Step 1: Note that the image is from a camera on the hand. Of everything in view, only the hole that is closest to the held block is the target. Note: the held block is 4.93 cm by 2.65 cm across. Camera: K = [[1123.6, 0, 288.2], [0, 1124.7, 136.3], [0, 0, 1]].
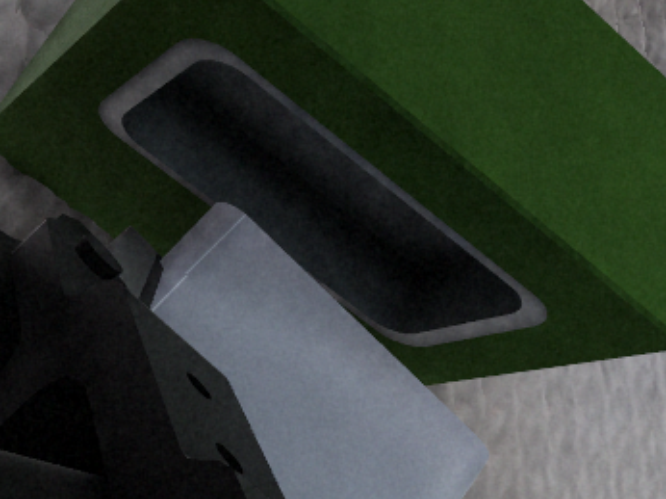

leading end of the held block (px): [325, 346]
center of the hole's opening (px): [316, 212]
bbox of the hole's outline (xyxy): [110, 49, 537, 337]
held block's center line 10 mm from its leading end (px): [281, 399]
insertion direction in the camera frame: [0.41, -0.76, 0.51]
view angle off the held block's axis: 67°
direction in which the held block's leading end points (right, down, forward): [0.61, -0.63, 0.49]
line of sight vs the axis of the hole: 62°
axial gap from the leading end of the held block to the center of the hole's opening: 9.1 mm
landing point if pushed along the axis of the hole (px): [350, 292]
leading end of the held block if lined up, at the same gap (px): [288, 269]
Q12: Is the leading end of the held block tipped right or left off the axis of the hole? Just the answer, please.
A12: right
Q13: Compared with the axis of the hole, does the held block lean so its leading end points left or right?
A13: right
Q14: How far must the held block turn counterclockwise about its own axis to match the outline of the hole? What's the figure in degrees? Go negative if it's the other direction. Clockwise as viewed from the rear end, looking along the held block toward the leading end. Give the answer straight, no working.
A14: -12
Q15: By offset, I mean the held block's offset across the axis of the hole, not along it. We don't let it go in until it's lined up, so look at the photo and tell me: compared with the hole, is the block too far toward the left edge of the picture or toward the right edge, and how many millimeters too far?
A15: Toward the right edge, 8.8 mm
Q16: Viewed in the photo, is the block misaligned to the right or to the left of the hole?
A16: Right
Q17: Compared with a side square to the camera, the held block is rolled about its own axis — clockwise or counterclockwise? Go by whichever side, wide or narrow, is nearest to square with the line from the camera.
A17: clockwise
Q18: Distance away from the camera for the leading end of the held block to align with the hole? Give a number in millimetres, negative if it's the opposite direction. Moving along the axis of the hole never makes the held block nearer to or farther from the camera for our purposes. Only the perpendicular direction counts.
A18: -17.4
